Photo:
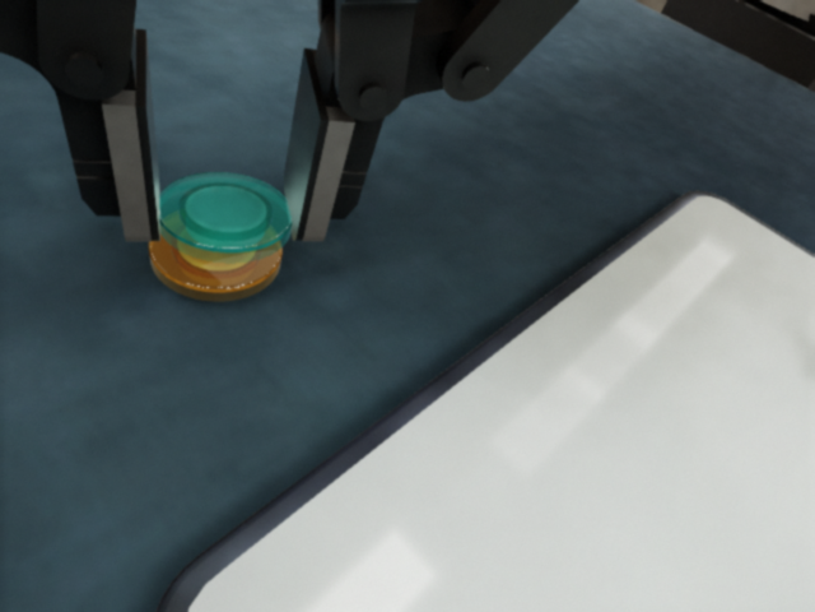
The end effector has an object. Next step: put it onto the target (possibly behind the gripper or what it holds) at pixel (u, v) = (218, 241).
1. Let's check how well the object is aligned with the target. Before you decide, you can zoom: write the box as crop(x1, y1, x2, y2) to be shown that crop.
crop(90, 60, 380, 350)
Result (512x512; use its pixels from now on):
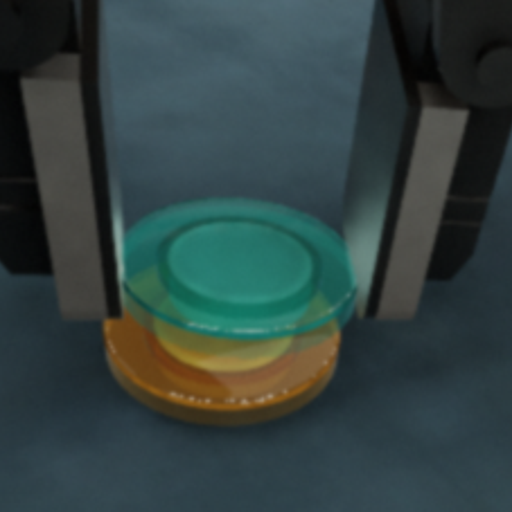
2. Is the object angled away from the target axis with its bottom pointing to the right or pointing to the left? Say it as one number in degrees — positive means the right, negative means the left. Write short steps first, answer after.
Bottom at (240, 293)
10 mm back along its center line: (242, 231)
If it were straight, that would be at (241, 233)
The difference has a component of 0.6 px to the right
At about 8.21 px/mm, that's 0.6 / 8.21 = 0.1 mm
Its rear end leans asin(0.1 / 10) = 1° that way, so its bottom points to the left
Answer: -1
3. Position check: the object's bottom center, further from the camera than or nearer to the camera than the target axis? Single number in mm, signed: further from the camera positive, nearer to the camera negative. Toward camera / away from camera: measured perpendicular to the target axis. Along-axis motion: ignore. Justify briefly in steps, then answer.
Bottom at (240, 293), target at (225, 318)
Gap along the axis ≈ 2.8 mm
Pushed straight on, it lands at (240, 309)
Its miss has a component of 10.4 px further from the camera
Scale that way ≈ 4.92 px/mm
Offset = 10.4 / 4.92 = 2.1 mm
Answer: 2.1
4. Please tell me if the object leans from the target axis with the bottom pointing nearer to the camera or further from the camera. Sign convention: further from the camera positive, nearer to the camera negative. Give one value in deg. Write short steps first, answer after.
If it were straight, the object would be seen about 49° from end-on
It's seen about 53° from end-on
Its rear end leans 53 - 49 = 4° further from the camera, so its bottom points nearer to the camera
Answer: -4
